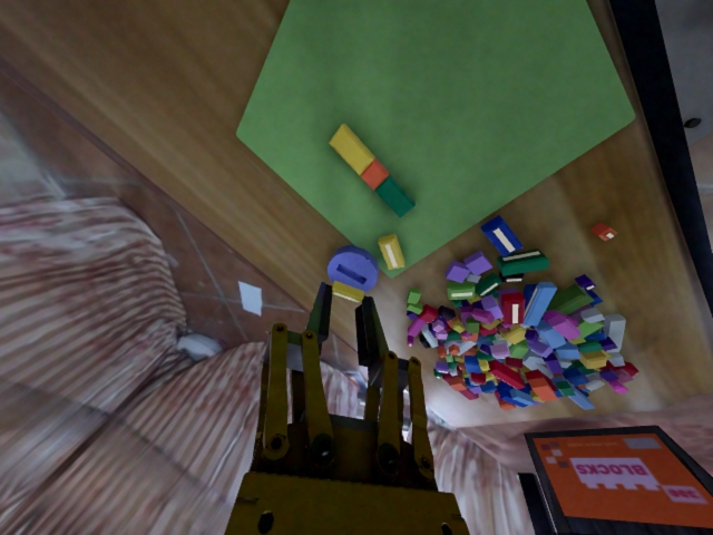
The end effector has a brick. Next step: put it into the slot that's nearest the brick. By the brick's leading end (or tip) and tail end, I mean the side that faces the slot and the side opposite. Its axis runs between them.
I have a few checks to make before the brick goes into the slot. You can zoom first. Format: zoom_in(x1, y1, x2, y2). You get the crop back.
zoom_in(290, 220, 410, 340)
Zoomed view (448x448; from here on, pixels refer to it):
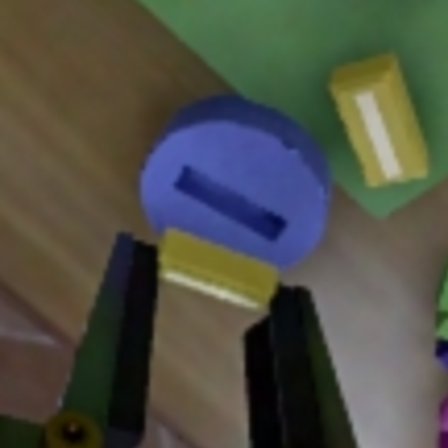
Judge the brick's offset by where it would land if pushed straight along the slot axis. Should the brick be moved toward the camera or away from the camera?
toward the camera
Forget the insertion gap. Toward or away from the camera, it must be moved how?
Toward the camera
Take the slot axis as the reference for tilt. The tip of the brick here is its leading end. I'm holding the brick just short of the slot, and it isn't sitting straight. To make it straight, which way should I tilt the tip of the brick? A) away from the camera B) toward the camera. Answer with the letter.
A
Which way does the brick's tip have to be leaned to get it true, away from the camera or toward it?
Away
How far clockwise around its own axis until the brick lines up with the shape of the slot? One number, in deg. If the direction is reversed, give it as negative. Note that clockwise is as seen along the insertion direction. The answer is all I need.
1
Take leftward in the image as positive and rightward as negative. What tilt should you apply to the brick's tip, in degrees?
-9°
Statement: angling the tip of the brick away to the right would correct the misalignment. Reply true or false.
true
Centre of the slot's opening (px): (230, 204)
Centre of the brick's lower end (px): (217, 255)
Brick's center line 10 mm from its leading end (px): (213, 284)
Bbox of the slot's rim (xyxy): [172, 165, 289, 242]
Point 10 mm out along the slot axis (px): (222, 226)
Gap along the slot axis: 15.6 mm
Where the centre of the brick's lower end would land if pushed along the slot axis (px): (230, 219)
